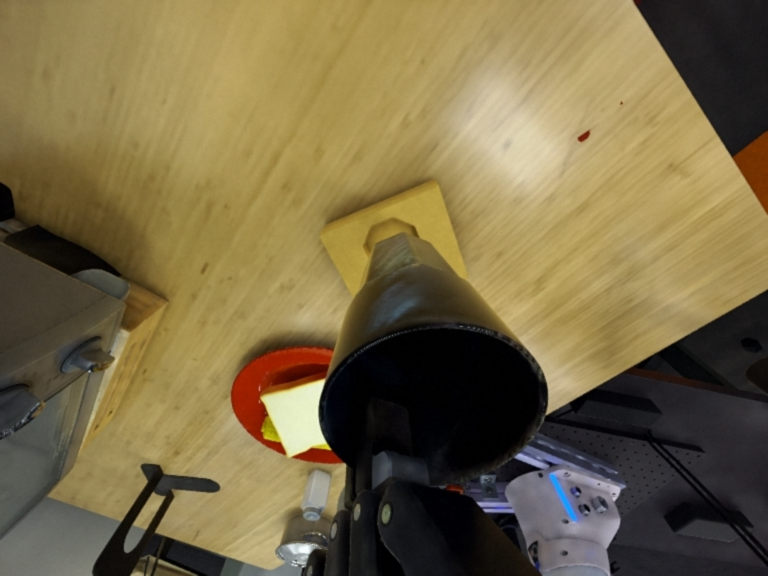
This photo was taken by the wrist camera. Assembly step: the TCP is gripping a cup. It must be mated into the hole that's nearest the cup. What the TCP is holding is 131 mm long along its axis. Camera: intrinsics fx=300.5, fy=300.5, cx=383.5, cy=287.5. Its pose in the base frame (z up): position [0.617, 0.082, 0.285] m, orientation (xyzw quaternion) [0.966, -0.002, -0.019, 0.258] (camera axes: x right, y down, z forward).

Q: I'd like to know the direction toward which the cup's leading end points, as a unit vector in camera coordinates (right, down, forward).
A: [-0.02, -0.45, 0.89]
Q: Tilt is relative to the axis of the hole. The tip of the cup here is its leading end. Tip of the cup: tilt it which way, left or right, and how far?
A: 3° to the right
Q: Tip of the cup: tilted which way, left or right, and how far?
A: 3° to the left
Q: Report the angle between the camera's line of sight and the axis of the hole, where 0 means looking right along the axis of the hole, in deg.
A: 22°
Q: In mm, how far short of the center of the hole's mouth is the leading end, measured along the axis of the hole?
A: Unclear at this size: roughly 70 to 101 mm. A closer look would settle it.
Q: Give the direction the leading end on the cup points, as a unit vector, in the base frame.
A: [-0.06, -0.06, -1.00]
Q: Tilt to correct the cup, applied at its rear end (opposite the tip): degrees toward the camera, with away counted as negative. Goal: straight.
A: -3°
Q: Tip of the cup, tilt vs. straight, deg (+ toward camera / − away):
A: -3°
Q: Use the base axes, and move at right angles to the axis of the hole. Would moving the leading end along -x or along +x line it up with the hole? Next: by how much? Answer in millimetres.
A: -x, 8.0 mm
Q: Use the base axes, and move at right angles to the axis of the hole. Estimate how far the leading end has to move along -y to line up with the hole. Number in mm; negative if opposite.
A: +17.0
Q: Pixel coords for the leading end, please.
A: (402, 268)
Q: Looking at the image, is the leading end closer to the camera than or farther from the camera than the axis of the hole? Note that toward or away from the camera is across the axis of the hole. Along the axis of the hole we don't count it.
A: closer
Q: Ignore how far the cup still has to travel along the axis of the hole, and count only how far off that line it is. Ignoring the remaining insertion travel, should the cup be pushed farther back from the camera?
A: Yes.
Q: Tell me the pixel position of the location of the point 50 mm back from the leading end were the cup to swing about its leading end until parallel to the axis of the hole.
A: (403, 306)
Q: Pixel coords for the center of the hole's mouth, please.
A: (392, 246)
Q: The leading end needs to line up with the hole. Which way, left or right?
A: left
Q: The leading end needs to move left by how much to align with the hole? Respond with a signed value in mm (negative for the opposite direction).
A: +8.1
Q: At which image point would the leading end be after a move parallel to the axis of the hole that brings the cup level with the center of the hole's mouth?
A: (400, 230)
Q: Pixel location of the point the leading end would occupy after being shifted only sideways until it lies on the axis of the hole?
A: (391, 288)
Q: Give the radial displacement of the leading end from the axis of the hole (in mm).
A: 18.7 mm
